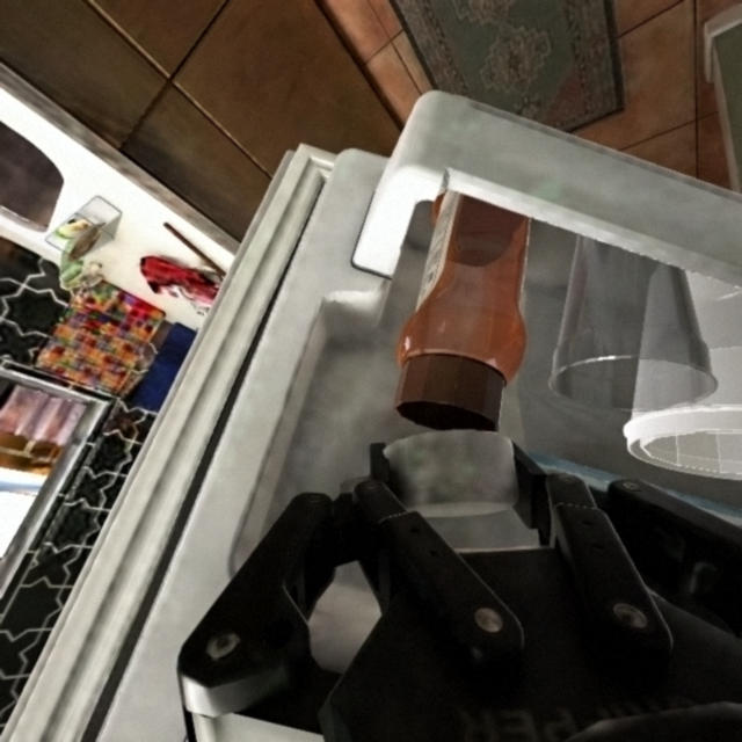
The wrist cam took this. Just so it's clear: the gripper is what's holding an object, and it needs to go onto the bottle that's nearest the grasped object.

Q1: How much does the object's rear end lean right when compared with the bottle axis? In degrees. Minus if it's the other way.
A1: 16
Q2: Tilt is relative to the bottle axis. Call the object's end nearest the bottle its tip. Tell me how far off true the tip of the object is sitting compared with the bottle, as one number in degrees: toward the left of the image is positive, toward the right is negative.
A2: 16°
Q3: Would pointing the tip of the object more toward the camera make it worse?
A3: No
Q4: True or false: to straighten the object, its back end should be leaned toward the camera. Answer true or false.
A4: false
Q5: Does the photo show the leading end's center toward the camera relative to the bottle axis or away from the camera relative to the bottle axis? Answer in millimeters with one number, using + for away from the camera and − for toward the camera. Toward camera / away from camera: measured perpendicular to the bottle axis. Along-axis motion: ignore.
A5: -2.7
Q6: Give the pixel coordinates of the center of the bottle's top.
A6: x=443, y=419
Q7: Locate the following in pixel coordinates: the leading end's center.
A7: x=445, y=450
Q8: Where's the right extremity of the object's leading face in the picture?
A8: x=510, y=446
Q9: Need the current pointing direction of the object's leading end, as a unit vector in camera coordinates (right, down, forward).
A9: [-0.02, -0.87, 0.49]
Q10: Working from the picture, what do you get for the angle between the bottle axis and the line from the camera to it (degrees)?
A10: 75 degrees
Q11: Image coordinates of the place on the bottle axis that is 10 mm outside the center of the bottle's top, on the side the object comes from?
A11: x=439, y=440
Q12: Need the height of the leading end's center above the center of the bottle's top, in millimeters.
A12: 14.2 mm
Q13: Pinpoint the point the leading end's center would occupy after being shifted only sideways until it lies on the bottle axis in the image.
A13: x=438, y=450
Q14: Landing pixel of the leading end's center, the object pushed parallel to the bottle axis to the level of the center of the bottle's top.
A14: x=450, y=419
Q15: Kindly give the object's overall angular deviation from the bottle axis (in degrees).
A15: 17 degrees
